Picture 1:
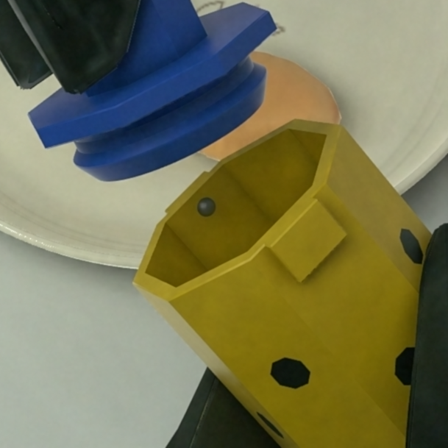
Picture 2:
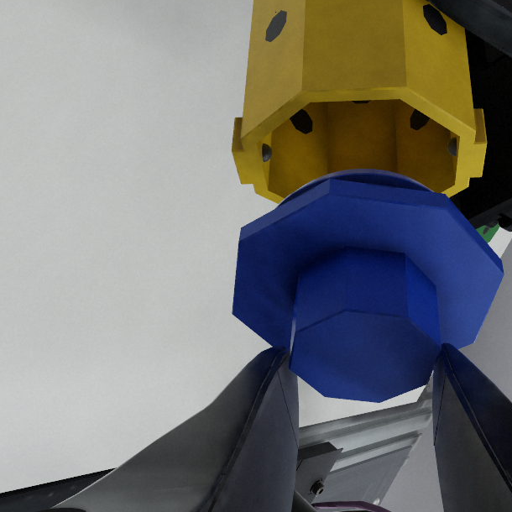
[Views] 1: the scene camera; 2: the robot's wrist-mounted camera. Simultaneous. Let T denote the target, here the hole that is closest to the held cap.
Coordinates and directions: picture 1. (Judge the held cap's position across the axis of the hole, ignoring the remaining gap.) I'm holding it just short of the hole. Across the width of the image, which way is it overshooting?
To the right.
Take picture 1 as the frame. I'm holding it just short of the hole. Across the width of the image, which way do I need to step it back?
To the left.
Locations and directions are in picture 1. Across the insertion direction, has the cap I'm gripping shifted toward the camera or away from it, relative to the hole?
It has shifted toward the camera.
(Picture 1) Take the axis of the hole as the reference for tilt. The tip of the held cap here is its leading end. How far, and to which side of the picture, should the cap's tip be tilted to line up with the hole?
14° to the right
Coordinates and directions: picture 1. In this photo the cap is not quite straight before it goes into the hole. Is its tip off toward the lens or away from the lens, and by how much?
Toward the lens, 3°
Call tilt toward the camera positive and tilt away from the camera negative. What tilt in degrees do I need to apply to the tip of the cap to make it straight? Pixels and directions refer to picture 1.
-3°
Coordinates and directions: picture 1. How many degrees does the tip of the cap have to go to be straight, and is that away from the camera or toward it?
3°, away from the camera
